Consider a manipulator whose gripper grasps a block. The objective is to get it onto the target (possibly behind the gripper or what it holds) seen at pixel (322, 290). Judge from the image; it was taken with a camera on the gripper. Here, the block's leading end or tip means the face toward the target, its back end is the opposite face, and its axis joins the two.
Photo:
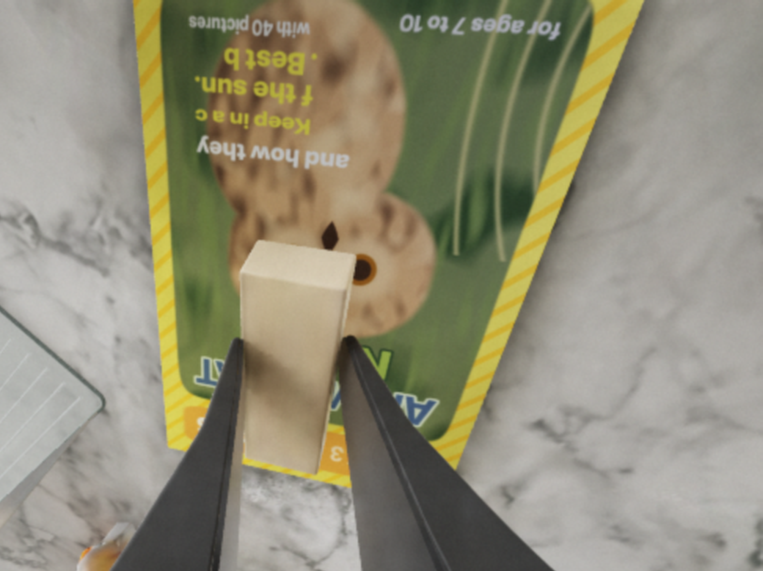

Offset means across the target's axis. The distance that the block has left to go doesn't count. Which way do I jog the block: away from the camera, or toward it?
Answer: toward
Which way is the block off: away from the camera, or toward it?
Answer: away
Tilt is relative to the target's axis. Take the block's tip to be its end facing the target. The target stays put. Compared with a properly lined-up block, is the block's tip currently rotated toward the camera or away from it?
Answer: The tip is rotated 11° toward the camera.
